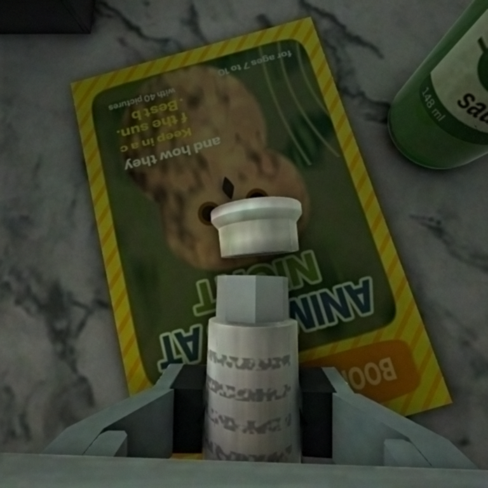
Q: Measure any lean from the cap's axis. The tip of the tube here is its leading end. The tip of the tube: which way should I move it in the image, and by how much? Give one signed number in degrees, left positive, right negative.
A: 6°

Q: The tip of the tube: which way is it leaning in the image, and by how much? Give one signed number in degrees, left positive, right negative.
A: -6°

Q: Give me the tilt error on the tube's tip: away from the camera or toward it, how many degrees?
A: Away from the camera, 5°

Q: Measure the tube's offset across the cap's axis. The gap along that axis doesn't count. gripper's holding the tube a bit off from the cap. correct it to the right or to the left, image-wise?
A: to the right

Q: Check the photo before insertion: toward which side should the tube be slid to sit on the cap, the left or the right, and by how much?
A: The right, 3.2 mm

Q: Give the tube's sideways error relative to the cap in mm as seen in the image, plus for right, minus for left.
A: -3.2 mm
